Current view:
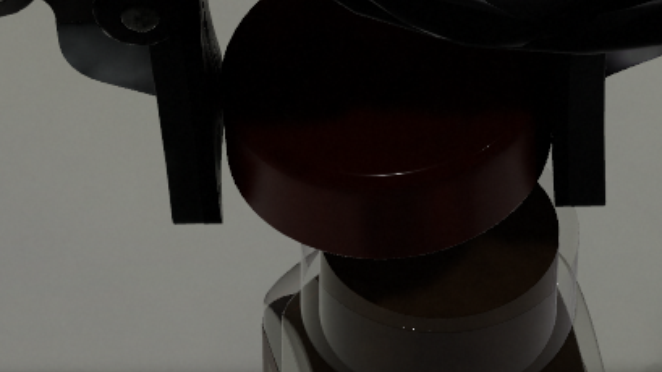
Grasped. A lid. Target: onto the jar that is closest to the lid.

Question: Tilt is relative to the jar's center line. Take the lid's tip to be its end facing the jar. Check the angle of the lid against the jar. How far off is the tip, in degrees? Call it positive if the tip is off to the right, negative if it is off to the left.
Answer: +3°
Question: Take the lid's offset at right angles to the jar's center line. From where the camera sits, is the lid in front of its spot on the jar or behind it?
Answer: behind
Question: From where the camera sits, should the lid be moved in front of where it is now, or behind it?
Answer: in front
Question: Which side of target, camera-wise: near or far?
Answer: Far.
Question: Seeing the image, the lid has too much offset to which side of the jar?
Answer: The left
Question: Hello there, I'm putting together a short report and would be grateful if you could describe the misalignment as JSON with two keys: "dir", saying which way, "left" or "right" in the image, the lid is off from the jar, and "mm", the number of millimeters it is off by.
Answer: {"dir": "left", "mm": 7.1}
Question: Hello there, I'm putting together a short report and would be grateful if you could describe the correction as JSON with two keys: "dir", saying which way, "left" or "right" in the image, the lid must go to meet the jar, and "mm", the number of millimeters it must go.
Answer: {"dir": "right", "mm": 7.1}
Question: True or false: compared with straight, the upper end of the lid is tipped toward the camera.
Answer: True
